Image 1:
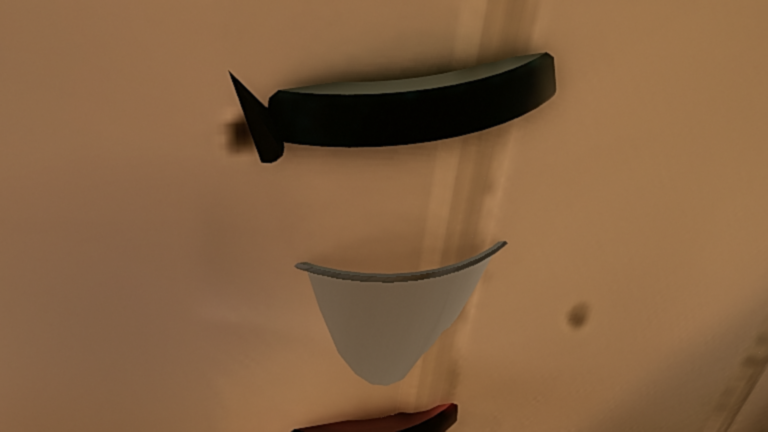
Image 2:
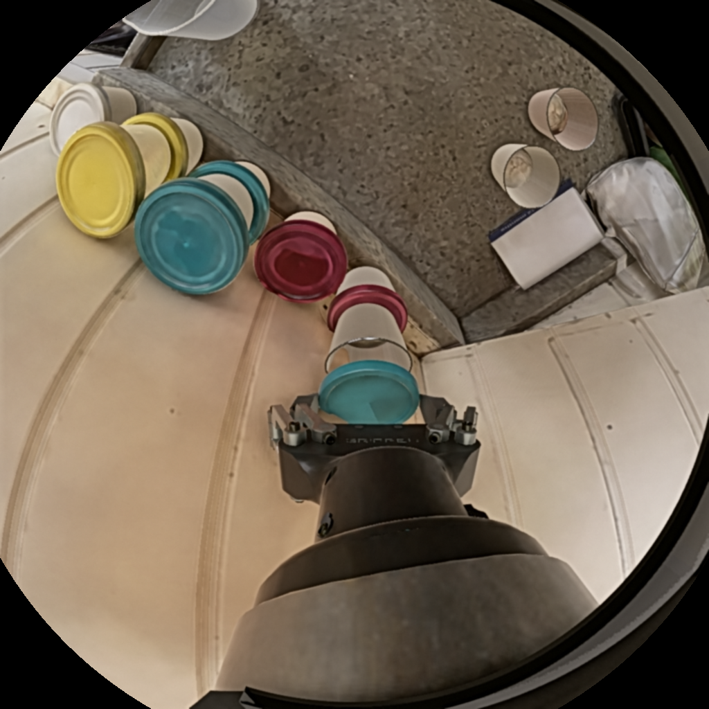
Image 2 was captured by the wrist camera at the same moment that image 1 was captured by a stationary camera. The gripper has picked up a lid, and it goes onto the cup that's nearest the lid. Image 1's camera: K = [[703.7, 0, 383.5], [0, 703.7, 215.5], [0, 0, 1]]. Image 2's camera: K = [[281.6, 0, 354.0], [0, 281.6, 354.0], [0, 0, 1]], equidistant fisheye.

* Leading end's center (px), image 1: [374, 57]
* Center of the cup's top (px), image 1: [369, 169]
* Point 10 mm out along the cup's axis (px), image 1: [373, 132]
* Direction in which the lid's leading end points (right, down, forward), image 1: [0.04, 0.83, 0.55]
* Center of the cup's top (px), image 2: [368, 368]
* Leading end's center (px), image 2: [369, 396]
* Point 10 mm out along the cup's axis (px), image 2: [369, 378]
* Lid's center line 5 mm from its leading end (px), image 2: [369, 401]
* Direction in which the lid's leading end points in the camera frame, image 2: [0.00, -0.67, 0.75]
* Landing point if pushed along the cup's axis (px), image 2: [367, 368]
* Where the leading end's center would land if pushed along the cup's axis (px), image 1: [365, 169]
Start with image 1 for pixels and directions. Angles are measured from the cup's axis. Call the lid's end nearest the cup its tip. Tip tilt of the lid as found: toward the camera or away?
As found, the tip is tilted 3° toward the camera.
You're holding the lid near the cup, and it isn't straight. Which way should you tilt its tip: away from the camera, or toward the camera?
away
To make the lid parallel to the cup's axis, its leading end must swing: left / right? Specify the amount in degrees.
Left, 8 degrees
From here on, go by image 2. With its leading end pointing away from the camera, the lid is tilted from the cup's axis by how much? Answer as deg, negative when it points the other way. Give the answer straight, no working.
8
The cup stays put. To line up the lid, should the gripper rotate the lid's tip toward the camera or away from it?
Rotate the tip 8° toward the camera.
